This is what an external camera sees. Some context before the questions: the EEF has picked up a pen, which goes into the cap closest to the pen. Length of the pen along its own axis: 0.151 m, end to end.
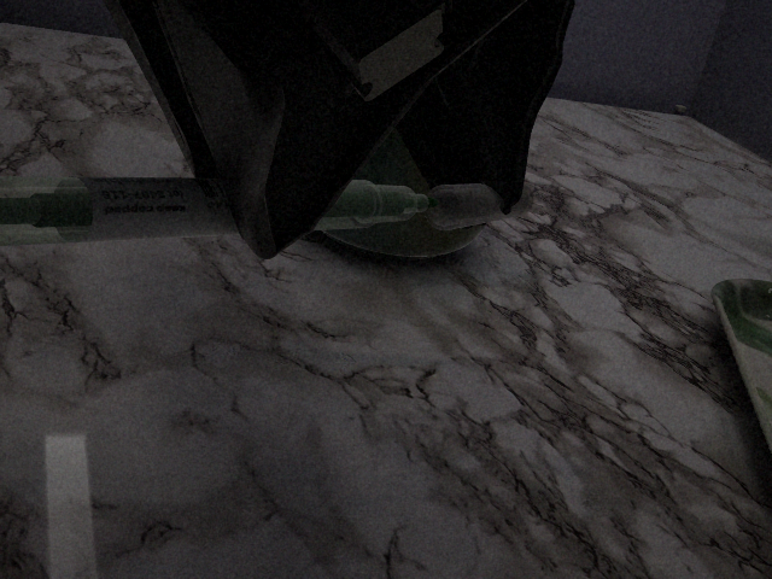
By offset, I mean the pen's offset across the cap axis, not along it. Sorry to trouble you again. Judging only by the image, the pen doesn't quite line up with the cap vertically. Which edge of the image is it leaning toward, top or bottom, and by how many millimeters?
Top, 1.3 mm
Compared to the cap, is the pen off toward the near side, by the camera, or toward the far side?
Toward the near side, 1.8 mm.
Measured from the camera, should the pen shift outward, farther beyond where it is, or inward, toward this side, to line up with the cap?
Outward
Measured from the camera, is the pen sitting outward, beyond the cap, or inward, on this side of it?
Inward
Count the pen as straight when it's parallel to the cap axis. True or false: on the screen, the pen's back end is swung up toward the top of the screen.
True
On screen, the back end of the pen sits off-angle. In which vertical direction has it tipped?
Up
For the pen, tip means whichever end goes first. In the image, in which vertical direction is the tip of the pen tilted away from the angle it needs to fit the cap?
Down
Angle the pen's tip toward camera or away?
away
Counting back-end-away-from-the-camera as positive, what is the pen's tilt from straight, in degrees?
4 degrees
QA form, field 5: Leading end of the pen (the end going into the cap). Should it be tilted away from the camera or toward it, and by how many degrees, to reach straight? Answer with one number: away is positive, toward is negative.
4°
